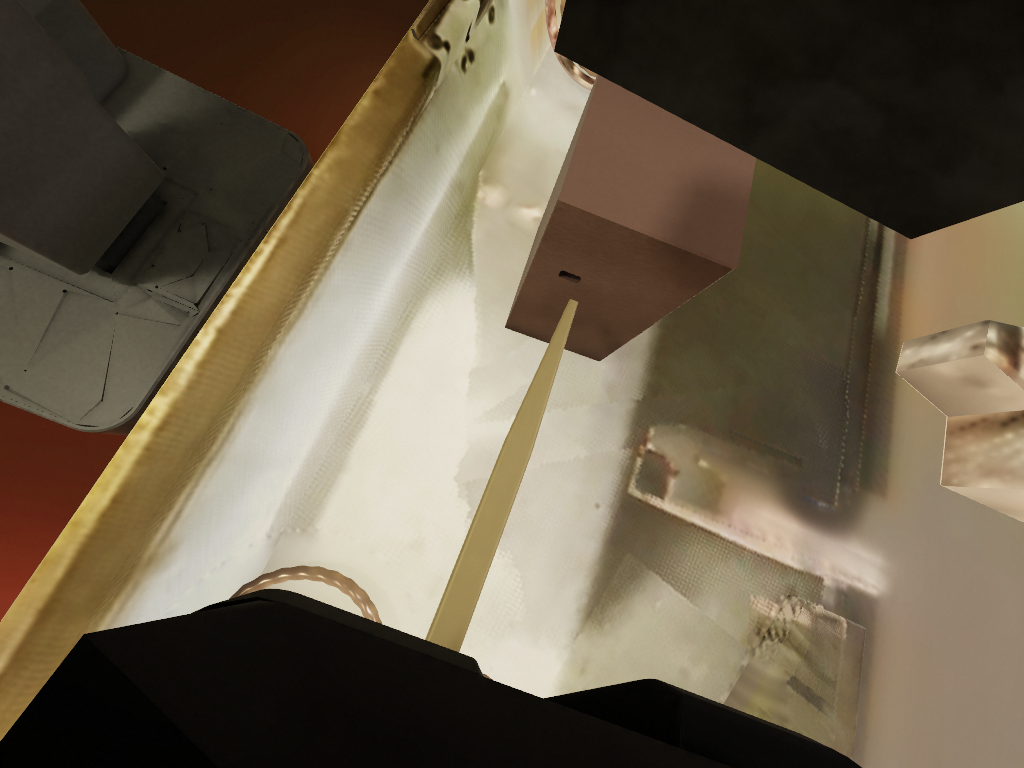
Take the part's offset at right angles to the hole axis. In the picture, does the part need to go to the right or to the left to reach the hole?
It needs to go to the left.
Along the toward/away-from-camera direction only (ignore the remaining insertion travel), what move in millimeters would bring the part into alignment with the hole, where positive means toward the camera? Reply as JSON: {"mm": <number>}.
{"mm": -3.5}
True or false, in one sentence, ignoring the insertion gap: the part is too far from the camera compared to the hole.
False, it is not too far from the camera.
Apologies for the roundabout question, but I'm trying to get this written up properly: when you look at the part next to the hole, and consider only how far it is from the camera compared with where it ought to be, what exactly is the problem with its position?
It's too close to the camera
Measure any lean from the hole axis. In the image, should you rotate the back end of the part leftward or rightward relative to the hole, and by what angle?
Rightward, 4°
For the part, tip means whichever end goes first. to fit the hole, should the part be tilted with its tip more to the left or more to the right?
left
